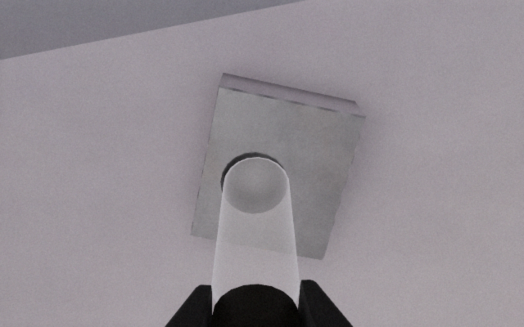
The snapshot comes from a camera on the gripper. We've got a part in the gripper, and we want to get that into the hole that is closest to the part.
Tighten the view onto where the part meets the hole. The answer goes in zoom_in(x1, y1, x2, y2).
zoom_in(140, 57, 410, 327)
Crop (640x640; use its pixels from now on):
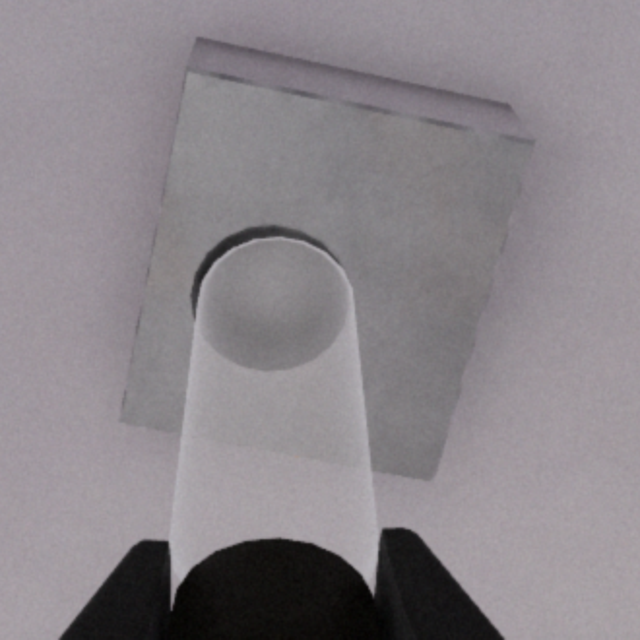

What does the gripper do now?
Swing the part's back end 8° closer to the camera, pivoting on its leading end. Shift the part 0.8 mm left and 0.7 mm farther from the camera. Then guide it straight in.

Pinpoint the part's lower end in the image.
[276, 300]

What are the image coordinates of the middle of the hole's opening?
[270, 300]

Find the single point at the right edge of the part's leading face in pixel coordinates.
[353, 302]

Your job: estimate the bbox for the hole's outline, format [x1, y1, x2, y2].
[190, 225, 349, 371]

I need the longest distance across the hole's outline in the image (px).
159

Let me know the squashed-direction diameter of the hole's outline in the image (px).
145

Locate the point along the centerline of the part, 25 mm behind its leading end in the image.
[275, 410]

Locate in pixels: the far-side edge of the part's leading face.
[274, 365]

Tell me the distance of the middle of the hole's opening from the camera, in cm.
16.5 cm

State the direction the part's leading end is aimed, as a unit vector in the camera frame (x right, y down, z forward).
[-0.01, -0.48, 0.88]

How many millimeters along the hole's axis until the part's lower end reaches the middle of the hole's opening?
1.9 mm

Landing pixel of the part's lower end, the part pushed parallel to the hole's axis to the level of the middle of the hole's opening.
[276, 295]

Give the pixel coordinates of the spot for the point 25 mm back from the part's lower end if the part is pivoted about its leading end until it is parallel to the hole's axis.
[274, 385]
